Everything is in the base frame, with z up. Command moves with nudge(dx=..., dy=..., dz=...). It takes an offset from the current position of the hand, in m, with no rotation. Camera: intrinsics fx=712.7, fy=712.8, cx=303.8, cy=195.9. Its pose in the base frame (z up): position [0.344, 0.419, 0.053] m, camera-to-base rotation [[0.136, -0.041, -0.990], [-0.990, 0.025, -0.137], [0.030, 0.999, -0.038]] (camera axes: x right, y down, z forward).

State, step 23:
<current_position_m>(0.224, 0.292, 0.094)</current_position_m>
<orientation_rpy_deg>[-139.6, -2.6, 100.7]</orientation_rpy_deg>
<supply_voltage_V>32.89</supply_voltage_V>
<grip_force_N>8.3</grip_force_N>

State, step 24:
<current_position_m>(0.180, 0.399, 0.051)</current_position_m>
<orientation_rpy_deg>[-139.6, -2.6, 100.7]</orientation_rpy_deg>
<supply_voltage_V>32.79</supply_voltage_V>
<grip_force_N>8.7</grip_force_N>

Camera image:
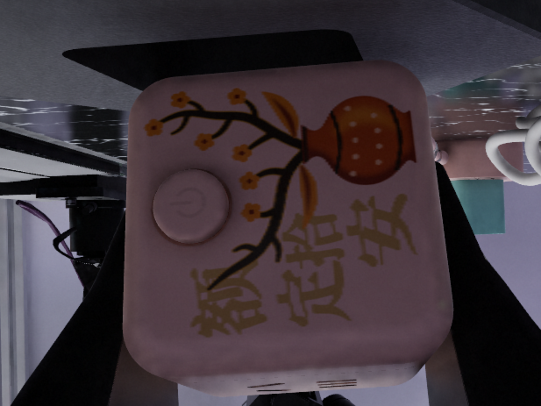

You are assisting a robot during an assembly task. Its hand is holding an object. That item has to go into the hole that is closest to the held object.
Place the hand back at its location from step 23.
nudge(dx=0.044, dy=-0.107, dz=0.043)

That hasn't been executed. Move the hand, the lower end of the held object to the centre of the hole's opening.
nudge(dx=-0.001, dy=0.011, dz=-0.012)

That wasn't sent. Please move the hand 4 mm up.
nudge(dx=0.000, dy=0.000, dz=0.004)
